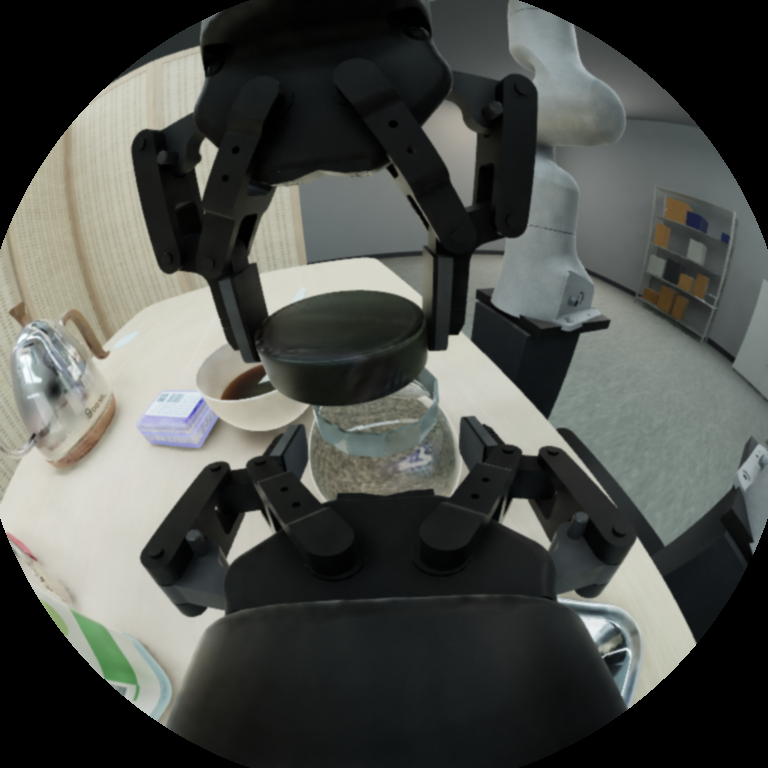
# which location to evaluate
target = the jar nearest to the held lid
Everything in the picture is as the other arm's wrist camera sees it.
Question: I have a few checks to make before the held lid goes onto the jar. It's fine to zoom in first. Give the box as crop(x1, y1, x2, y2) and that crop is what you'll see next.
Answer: crop(210, 210, 530, 530)
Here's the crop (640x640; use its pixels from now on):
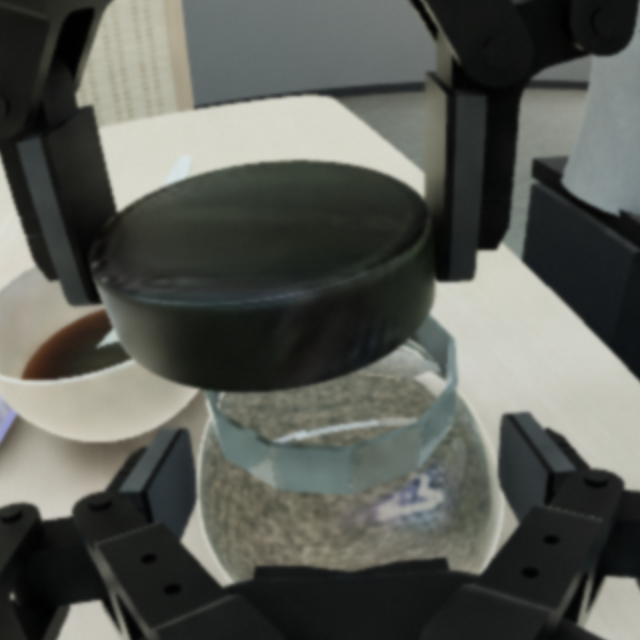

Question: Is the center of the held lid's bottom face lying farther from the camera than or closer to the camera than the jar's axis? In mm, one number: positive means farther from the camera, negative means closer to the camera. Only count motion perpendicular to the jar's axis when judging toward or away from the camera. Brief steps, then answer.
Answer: Leading end at (272,286), jar at (328,354)
Gap along the axis ≈ 20.8 mm
Pushed straight on, it lands at (282,364)
Its miss has a component of 5.4 px closer to the camera
Scale that way ≈ 2.65 px/mm
Offset = 5.4 / 2.65 = 2.0 mm
Answer: -2.0

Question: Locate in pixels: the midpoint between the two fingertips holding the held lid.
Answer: (267,269)

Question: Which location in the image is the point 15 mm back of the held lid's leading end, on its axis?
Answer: (264,221)

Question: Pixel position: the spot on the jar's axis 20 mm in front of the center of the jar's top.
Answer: (322,280)

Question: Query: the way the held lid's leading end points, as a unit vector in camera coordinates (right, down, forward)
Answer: [0.04, 0.80, 0.60]

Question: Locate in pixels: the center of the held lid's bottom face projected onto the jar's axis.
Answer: (322,276)

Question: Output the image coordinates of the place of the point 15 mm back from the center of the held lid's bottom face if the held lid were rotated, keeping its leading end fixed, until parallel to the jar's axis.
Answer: (264,221)

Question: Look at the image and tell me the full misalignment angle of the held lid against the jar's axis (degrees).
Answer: 0°
